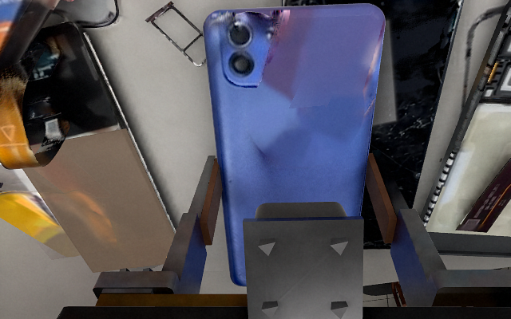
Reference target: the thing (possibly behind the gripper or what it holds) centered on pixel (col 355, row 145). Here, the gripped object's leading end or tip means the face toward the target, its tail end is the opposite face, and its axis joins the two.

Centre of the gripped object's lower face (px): (291, 170)
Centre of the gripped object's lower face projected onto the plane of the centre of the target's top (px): (290, 162)
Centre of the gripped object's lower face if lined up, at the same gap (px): (357, 153)
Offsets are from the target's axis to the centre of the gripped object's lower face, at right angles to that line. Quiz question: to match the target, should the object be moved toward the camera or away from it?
Toward it
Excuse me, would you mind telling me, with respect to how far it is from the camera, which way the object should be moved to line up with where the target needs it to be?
Nearer the camera
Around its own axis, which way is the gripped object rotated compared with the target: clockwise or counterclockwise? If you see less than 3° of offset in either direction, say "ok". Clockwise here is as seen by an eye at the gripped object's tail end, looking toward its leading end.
ok
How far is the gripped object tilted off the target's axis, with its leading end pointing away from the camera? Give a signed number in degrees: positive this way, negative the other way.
4
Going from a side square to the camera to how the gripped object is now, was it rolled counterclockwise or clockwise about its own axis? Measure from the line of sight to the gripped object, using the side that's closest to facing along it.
Clockwise
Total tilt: 4°
